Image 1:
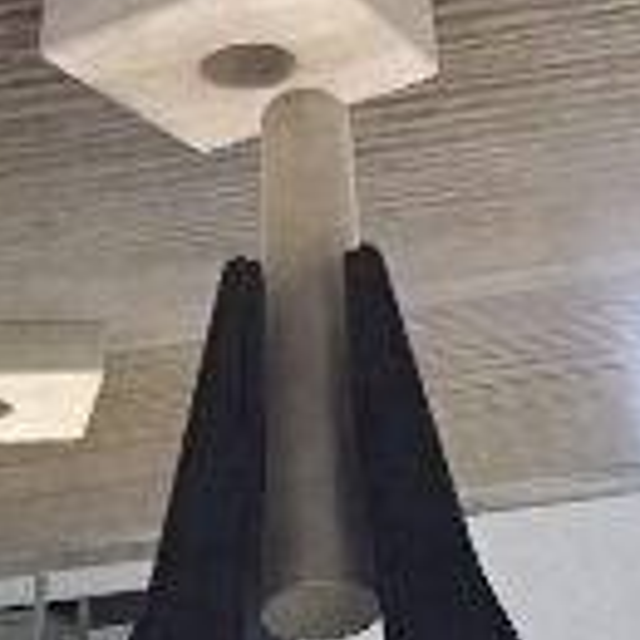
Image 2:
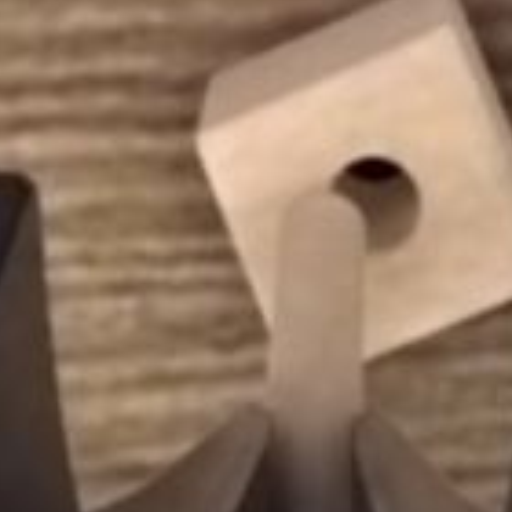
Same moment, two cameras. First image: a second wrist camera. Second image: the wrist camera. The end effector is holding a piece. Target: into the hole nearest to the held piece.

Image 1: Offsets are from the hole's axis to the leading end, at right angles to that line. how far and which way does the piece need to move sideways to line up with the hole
5.3 mm left
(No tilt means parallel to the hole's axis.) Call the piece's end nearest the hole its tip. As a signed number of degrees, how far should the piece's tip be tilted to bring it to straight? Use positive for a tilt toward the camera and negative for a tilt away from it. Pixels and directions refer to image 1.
+18°
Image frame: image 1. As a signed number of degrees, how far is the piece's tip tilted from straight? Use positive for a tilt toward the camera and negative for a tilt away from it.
-18°
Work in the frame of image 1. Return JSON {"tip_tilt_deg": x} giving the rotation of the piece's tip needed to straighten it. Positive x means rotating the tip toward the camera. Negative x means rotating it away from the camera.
{"tip_tilt_deg": 18}
